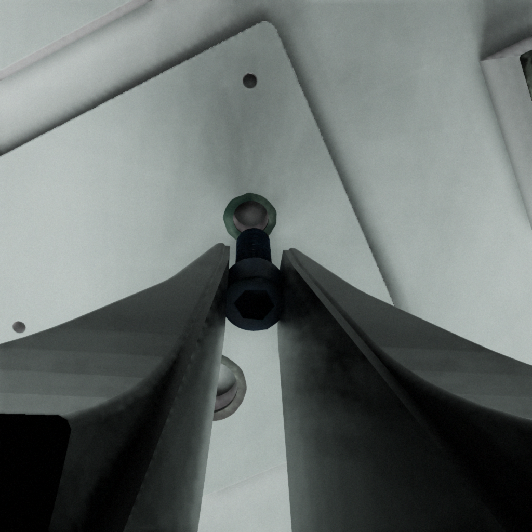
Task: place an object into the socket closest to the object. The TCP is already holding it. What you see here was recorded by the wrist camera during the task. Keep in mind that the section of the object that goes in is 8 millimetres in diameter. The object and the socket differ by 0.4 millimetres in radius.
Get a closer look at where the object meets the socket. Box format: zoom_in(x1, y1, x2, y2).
zoom_in(130, 160, 300, 330)
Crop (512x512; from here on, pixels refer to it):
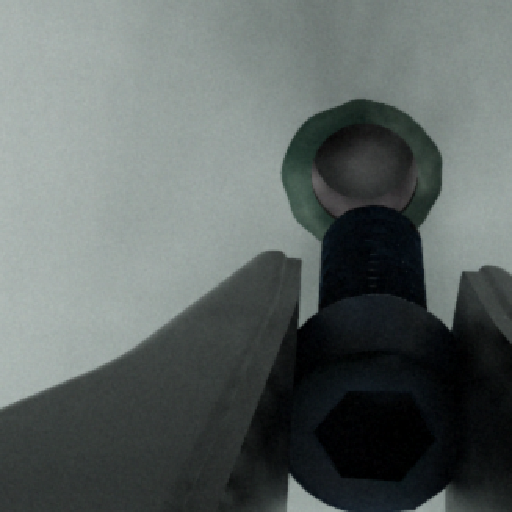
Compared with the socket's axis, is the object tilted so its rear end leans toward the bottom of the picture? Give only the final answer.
Yes
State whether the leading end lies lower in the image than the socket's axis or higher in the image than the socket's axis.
Lower
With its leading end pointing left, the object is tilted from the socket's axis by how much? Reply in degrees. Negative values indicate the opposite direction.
-1
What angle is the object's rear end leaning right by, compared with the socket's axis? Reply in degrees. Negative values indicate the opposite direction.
-1
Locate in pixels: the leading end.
(371, 249)
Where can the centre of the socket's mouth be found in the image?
(364, 176)
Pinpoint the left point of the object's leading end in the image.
(320, 249)
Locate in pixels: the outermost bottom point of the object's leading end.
(372, 294)
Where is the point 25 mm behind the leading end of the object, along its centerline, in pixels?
(374, 410)
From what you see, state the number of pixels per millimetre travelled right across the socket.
12.0
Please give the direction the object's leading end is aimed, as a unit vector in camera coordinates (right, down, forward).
[-0.03, -0.46, 0.89]
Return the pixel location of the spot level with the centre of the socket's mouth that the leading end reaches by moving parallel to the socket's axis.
(370, 226)
